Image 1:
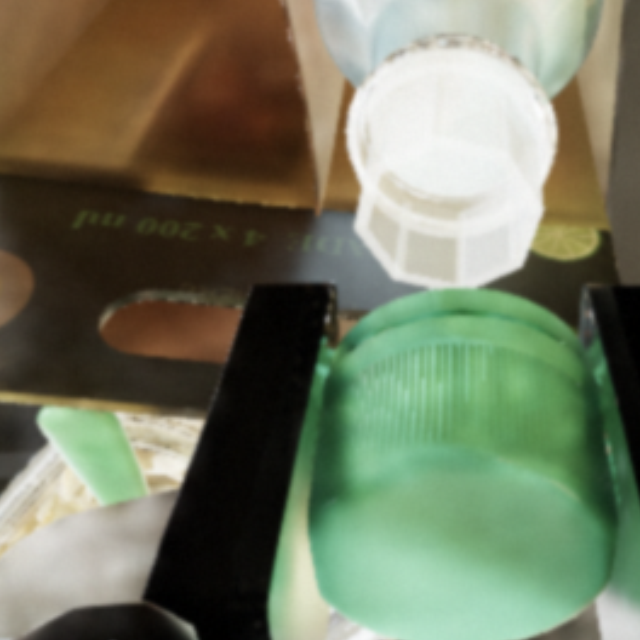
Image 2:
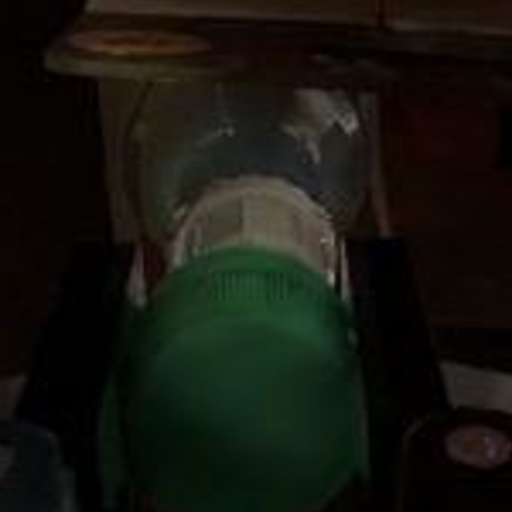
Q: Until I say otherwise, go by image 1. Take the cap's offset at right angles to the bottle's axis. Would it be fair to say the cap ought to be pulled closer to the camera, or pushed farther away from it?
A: pulled
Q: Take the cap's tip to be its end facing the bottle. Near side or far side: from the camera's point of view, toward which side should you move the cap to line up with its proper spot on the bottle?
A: Near side
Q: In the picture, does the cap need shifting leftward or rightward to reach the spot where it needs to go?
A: It needs shifting leftward.
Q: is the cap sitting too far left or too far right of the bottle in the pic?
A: too far right
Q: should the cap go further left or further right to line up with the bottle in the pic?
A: further left
